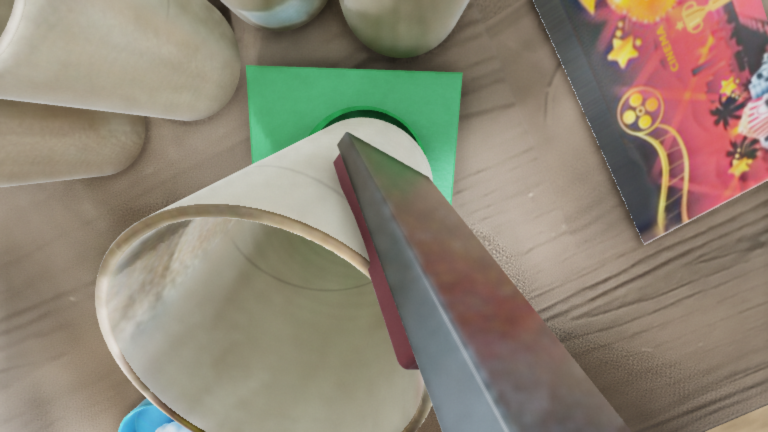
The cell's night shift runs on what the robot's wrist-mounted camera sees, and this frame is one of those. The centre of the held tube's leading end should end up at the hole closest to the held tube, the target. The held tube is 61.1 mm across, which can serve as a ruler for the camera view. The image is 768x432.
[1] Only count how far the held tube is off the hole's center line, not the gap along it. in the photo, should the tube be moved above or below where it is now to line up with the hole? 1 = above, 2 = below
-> 1
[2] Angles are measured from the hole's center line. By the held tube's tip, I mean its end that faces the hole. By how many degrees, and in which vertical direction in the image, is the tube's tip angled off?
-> 11° up
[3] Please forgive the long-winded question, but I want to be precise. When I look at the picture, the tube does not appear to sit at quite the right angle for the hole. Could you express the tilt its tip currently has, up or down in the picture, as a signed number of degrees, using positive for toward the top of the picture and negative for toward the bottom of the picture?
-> +11°
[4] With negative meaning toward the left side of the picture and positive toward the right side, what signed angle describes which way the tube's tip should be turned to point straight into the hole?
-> -7°
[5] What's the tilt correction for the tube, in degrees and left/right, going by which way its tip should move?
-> 7° left
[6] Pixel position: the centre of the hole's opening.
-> (363, 174)
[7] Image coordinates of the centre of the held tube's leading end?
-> (365, 187)
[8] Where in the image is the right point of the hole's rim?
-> (428, 174)
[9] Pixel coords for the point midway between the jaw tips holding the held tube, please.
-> (309, 264)
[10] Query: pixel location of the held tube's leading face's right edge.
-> (433, 190)
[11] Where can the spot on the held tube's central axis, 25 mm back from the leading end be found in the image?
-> (352, 208)
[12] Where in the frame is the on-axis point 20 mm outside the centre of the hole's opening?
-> (359, 178)
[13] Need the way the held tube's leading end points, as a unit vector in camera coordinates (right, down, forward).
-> [0.14, -0.41, 0.90]
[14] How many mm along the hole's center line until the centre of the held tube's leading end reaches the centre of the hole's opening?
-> Can't tell exactly when looking along the axis: about 6 to 22 mm. A look from the side would help.
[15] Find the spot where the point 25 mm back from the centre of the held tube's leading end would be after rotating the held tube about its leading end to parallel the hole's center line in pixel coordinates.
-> (360, 196)
